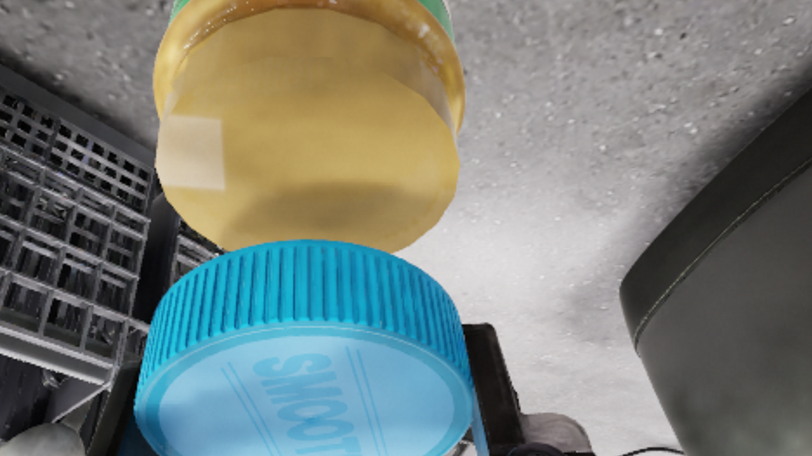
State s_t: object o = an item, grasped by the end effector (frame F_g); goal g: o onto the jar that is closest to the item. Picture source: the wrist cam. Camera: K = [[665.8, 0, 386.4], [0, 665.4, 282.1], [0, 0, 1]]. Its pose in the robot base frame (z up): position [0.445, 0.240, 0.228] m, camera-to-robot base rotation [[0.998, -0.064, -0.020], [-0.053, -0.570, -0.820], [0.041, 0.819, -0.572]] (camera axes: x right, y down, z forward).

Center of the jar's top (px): (310, 182)
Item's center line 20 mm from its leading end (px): (309, 422)
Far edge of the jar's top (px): (308, 270)
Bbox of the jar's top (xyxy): [154, 55, 459, 270]
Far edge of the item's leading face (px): (307, 424)
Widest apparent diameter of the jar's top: 305 px
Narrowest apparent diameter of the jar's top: 214 px
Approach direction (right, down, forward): [-0.04, -0.82, 0.57]
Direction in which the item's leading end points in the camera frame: [-0.07, -0.75, 0.66]
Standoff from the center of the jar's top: 26 mm
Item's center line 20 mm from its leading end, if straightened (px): (307, 427)
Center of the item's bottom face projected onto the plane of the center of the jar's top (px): (312, 258)
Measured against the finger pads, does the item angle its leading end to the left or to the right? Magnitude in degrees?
0°
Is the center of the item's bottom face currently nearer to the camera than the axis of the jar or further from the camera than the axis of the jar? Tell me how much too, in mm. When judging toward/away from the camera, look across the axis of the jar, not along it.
Further, 28 mm
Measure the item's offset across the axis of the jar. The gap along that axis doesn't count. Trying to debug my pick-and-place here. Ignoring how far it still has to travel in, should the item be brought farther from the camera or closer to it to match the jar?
Closer
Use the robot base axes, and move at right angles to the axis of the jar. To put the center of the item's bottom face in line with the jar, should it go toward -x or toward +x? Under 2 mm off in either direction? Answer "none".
+x
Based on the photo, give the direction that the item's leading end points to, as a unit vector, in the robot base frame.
[-0.04, -0.11, -0.99]
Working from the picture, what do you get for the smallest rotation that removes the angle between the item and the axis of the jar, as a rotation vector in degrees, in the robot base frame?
[7, -2, 0]
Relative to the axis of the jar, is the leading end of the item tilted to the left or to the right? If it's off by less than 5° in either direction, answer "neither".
neither
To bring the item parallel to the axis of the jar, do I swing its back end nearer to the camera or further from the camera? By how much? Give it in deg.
Further, 7°
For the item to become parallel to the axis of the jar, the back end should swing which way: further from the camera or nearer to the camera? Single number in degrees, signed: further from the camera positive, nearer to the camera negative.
7
